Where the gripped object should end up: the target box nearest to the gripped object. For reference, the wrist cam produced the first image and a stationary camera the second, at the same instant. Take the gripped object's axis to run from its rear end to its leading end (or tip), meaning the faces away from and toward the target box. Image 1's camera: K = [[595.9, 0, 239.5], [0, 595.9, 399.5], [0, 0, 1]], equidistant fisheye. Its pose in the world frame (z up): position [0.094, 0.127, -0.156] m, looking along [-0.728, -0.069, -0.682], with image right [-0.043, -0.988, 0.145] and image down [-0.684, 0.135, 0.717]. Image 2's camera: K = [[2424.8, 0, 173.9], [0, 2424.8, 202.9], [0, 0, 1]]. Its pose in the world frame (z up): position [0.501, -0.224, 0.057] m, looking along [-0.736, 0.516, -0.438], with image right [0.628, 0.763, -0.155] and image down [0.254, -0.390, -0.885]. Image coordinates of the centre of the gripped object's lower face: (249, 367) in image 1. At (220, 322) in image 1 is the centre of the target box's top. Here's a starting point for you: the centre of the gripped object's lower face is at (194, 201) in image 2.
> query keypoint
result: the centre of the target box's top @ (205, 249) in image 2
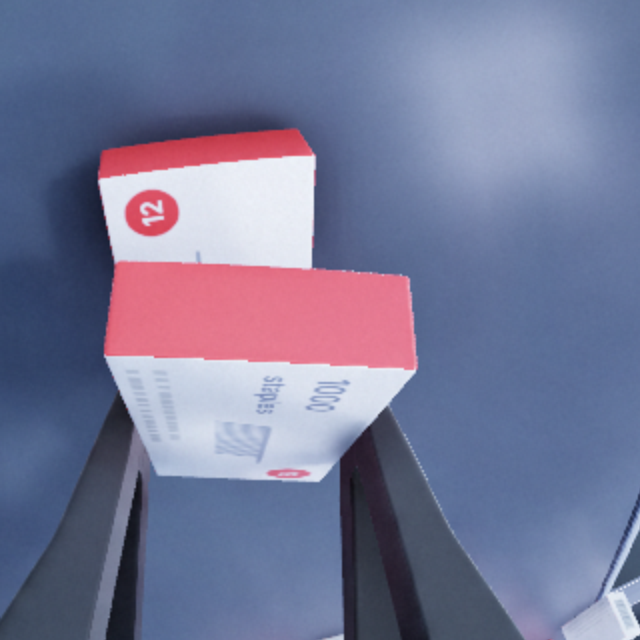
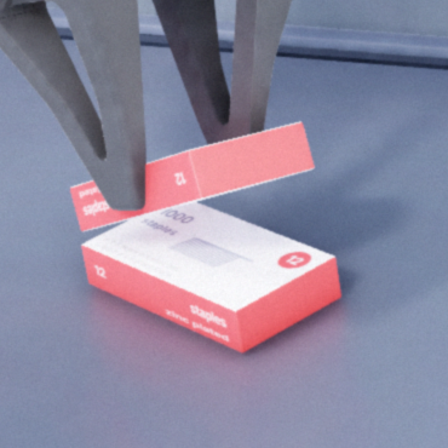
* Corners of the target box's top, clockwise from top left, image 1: (94, 177), (317, 152), (306, 423), (153, 444)
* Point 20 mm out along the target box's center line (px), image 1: (234, 394)
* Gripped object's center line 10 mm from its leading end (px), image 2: (185, 165)
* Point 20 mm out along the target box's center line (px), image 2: (194, 184)
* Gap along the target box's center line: 17.2 mm
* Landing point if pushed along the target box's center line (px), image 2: (204, 257)
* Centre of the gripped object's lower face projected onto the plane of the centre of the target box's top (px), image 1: (235, 307)
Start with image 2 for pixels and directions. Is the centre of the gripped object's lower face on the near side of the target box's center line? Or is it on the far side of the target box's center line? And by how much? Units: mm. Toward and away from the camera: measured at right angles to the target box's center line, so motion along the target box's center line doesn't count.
Near side, 4.4 mm
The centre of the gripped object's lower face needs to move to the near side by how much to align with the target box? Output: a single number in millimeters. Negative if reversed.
-4.4
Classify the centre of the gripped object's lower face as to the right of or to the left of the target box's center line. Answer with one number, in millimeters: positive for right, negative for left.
-0.6
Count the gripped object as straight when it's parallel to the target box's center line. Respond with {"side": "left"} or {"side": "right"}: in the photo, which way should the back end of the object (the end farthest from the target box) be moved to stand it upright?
{"side": "right"}
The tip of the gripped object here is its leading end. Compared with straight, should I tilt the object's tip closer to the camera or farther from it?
Farther from the camera.
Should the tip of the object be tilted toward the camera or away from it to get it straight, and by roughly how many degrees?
Away from the camera, 26.3°
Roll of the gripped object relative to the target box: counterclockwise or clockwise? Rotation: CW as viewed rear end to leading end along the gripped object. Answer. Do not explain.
Clockwise
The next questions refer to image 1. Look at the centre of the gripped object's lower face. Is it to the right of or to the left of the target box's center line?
Right
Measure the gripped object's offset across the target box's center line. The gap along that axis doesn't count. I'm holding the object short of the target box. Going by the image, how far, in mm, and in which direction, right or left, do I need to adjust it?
3.4 mm, left
